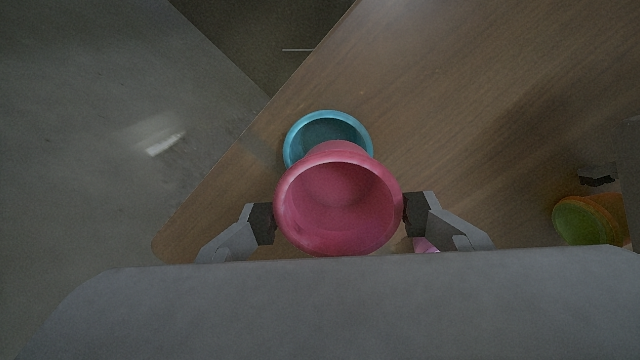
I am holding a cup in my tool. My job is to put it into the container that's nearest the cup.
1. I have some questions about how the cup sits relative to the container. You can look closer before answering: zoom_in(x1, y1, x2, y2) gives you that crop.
zoom_in(240, 60, 430, 250)
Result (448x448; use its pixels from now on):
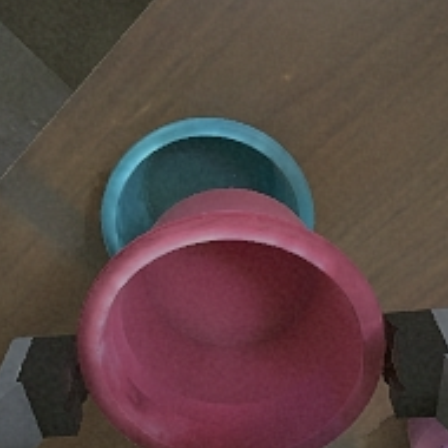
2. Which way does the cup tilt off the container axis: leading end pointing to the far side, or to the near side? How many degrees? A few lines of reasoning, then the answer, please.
If it were straight, the cup would be seen about 26° from end-on
It's seen about 26° from end-on
Its tail end leans 26 - 26 = 0°
=> 0°
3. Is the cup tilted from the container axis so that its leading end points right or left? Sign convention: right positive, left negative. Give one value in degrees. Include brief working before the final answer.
Leading end at [228, 271]
30 mm back along its center line: [228, 324]
If it were straight, that would be at [228, 323]
The difference has a component of 0.3 px left
At about 3.97 px/mm, that's 0.3 / 3.97 = 0.1 mm
Its tail end leans asin(0.1 / 30) = 0° that way
=> 0
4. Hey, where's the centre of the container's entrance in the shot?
[206, 227]
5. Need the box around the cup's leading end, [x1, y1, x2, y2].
[140, 186, 317, 345]
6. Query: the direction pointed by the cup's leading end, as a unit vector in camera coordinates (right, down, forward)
[0.06, -0.46, 0.89]
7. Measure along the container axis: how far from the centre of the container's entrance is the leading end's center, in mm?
37.1 mm
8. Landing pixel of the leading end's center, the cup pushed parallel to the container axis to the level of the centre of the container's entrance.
[227, 224]
